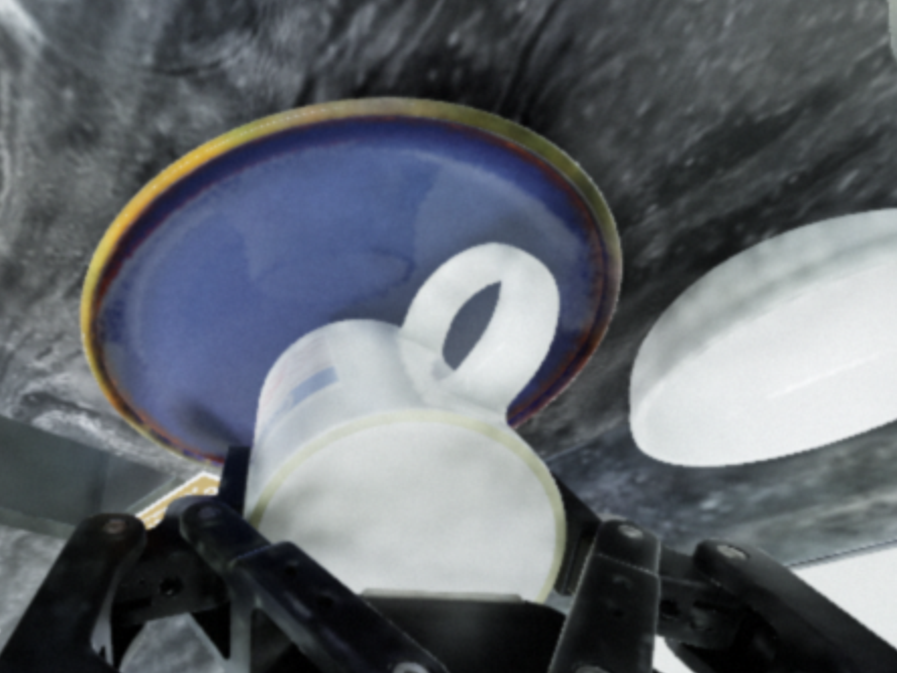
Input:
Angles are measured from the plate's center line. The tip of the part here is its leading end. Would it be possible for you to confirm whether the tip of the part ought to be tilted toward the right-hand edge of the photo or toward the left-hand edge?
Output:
It ought to be tilted toward the right-hand edge.
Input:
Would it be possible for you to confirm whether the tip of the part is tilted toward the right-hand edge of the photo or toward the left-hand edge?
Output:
It is tilted toward the left-hand edge.
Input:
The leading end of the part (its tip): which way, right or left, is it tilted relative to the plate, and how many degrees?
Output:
Left, 4°
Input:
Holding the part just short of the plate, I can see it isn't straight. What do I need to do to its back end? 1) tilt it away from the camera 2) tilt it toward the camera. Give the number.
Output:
1
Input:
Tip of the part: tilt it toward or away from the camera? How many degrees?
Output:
Toward, 32°
